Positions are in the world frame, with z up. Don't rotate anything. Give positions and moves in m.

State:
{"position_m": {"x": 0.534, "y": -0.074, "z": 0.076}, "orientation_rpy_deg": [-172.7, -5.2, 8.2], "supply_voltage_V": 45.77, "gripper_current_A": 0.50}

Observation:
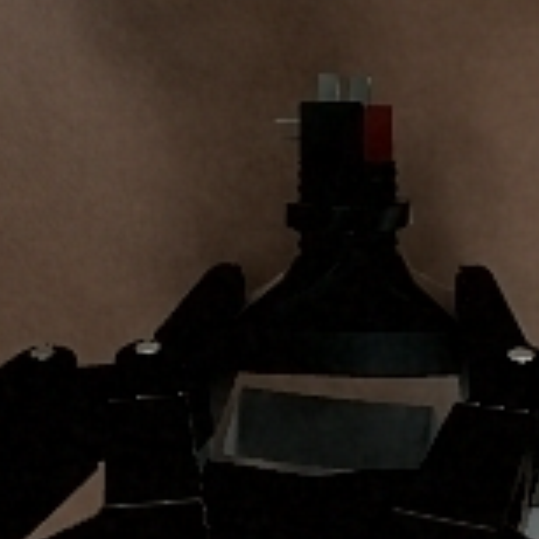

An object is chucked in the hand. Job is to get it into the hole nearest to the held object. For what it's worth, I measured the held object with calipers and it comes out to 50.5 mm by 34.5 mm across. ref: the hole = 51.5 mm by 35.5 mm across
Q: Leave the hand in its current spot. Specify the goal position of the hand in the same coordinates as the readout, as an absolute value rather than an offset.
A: {"x": 0.534, "y": -0.074, "z": 0.076}
